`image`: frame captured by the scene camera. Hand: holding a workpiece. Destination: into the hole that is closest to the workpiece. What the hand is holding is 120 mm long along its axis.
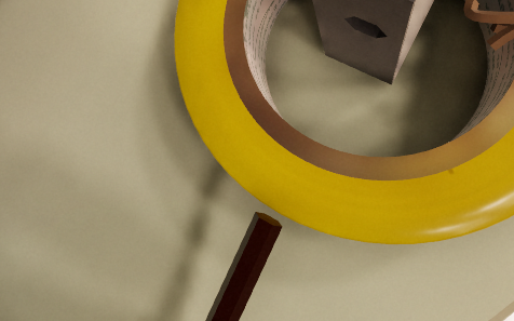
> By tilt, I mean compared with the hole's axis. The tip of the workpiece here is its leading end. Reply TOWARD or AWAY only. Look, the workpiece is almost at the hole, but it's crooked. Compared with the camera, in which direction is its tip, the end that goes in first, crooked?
TOWARD

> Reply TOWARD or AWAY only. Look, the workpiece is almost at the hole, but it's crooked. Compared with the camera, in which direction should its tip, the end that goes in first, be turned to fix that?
AWAY

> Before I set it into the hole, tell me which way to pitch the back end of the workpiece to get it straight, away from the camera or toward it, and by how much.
Toward the camera by 8°

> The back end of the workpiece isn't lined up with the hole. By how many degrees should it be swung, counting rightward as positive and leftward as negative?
-2°
